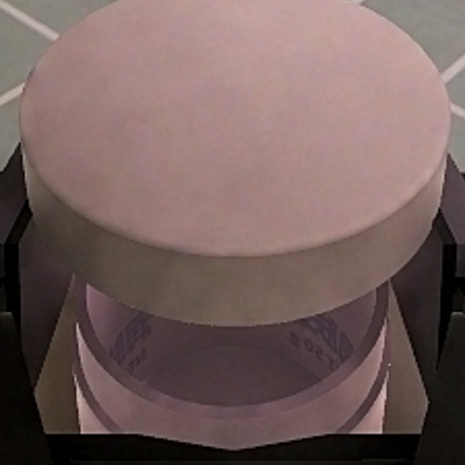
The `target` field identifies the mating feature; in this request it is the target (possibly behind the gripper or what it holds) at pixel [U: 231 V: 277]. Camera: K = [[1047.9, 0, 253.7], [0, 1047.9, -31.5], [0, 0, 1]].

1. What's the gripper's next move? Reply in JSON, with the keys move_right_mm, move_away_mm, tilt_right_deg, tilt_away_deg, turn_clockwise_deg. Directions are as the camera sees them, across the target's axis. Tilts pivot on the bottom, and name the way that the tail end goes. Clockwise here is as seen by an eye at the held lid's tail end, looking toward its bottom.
{"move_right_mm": -0.3, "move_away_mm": 3.2, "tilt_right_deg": 0, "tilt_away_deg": 0, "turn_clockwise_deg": 0}
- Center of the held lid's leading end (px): (235, 160)
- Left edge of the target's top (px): (73, 276)
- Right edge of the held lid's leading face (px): (439, 162)
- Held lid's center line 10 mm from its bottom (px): (235, 99)
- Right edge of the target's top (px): (389, 278)
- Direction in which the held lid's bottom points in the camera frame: [-0.02, 0.85, 0.52]
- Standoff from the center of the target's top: 25.3 mm
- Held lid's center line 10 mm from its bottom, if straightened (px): (236, 100)
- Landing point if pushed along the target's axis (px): (233, 295)
